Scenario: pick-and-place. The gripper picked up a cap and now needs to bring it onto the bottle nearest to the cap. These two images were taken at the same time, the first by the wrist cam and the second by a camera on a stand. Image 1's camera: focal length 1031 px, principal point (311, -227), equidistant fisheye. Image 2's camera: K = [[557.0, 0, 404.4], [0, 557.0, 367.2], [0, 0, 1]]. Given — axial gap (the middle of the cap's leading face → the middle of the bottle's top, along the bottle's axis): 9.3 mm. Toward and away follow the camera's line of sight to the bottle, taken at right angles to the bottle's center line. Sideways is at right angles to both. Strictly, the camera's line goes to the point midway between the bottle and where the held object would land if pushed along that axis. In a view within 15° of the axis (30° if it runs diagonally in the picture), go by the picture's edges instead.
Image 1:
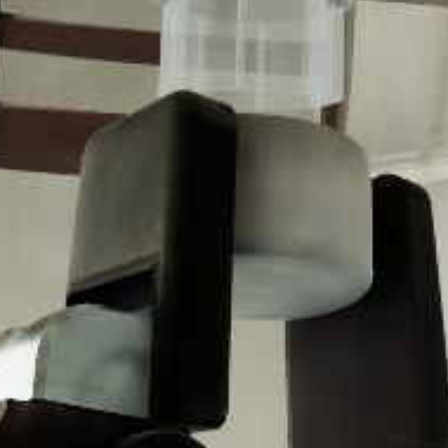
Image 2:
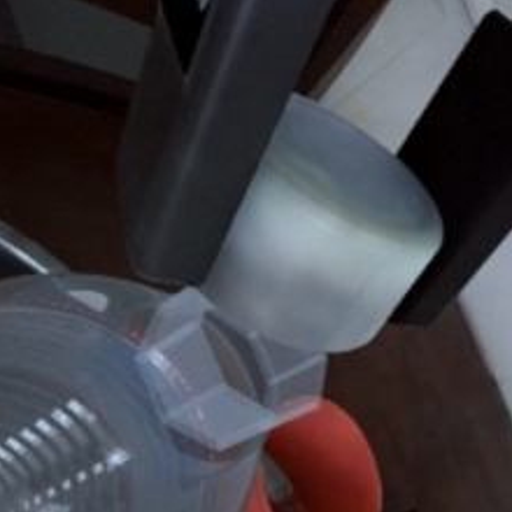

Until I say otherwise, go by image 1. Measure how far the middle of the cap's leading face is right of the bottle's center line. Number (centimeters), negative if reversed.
+0.03
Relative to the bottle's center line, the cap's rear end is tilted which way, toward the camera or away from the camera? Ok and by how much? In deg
toward, 21 degrees
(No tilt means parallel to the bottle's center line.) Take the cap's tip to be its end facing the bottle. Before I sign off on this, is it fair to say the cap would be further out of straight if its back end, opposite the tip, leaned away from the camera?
No
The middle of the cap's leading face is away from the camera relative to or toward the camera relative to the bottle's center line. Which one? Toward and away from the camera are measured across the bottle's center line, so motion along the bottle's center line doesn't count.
toward
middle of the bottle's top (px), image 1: (249, 99)
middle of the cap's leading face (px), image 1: (249, 165)
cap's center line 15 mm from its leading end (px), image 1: (247, 278)
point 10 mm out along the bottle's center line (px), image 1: (247, 173)
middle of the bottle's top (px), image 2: (267, 342)
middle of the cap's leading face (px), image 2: (283, 267)
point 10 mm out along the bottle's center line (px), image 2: (317, 314)
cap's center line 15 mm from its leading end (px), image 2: (338, 173)
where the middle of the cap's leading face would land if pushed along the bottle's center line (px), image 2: (237, 296)
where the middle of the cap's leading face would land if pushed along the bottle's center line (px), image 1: (251, 93)
